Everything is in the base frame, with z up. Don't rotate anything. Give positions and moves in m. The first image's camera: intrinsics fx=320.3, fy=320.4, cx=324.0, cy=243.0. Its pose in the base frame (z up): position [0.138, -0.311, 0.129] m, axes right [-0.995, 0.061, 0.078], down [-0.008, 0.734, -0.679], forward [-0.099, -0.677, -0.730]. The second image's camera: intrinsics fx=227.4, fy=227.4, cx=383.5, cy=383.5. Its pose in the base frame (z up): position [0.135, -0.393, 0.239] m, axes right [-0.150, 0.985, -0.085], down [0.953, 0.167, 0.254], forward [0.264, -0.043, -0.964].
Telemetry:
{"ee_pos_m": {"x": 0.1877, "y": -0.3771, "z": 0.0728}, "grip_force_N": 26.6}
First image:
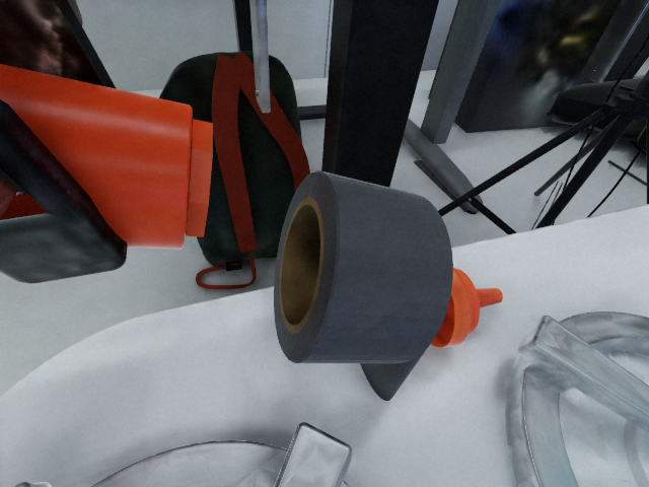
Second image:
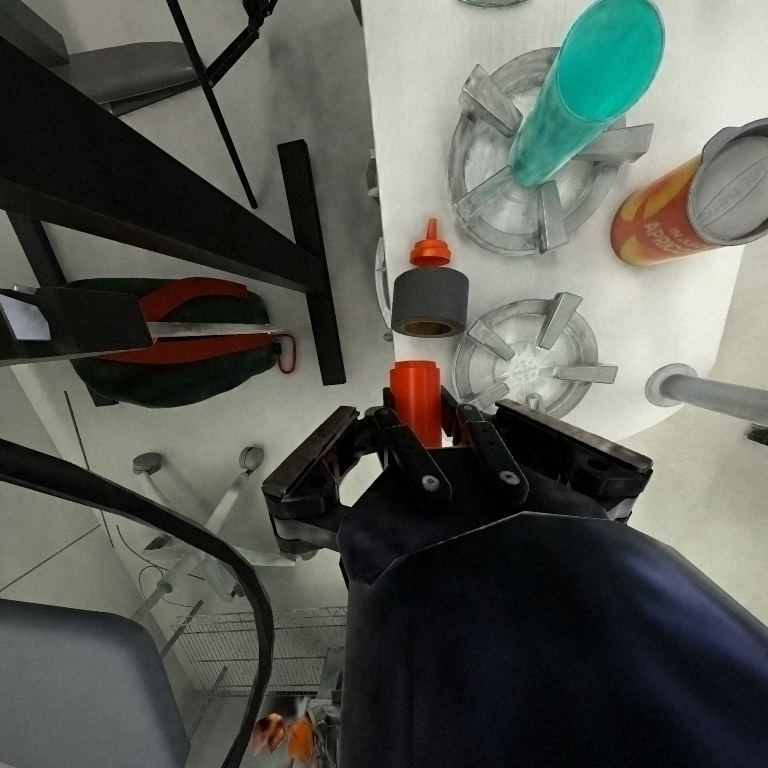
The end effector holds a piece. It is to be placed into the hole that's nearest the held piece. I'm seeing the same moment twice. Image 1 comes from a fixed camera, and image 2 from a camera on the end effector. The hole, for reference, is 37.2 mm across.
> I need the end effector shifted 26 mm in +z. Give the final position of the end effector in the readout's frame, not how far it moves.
{"x": 0.1877, "y": -0.3771, "z": 0.0988}
